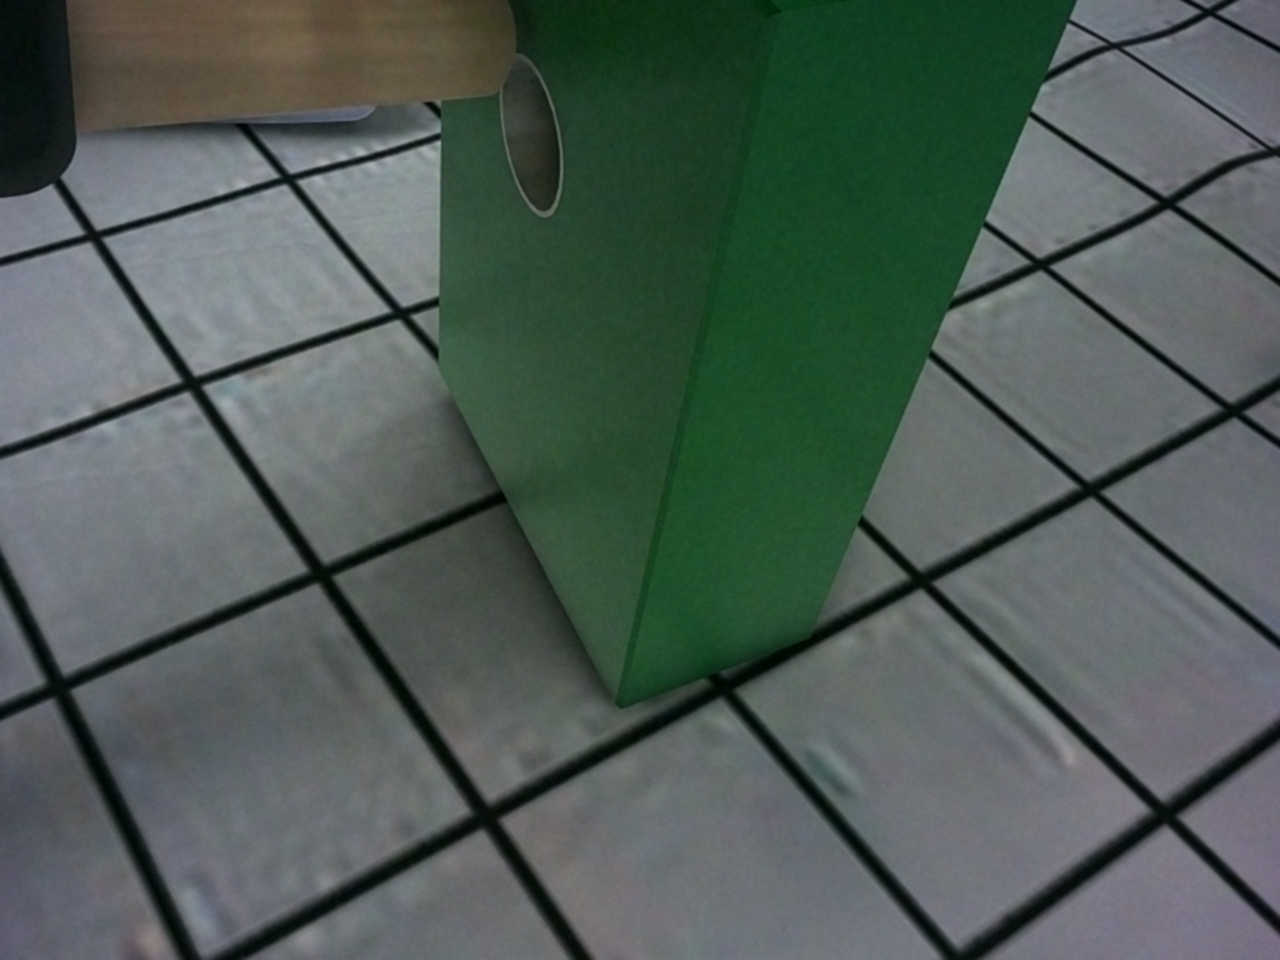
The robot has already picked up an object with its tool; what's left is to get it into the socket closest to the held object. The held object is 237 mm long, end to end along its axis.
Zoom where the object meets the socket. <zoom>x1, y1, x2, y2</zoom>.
<zoom>0, 0, 720, 720</zoom>
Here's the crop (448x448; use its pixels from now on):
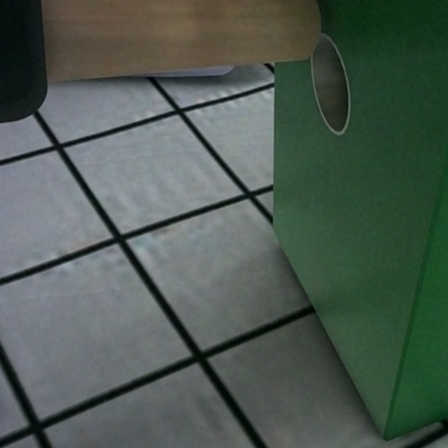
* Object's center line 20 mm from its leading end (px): (201, 26)
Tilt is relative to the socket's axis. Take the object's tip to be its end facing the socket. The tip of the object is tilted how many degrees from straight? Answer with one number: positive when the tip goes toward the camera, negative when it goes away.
-12°
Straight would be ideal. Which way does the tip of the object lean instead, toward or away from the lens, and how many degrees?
Away from the lens, 12°
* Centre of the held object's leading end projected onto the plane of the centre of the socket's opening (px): (321, 20)
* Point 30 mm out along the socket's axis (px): (168, 117)
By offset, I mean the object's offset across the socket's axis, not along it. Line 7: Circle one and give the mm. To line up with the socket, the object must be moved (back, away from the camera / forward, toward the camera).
Back, away from the camera, 1.9 mm
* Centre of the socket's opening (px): (329, 85)
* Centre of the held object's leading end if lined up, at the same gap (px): (315, 88)
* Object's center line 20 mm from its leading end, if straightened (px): (195, 41)
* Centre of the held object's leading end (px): (306, 23)
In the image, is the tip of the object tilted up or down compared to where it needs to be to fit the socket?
down
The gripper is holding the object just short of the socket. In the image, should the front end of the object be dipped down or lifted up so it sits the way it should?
up
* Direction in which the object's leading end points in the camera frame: [0.80, -0.21, 0.56]
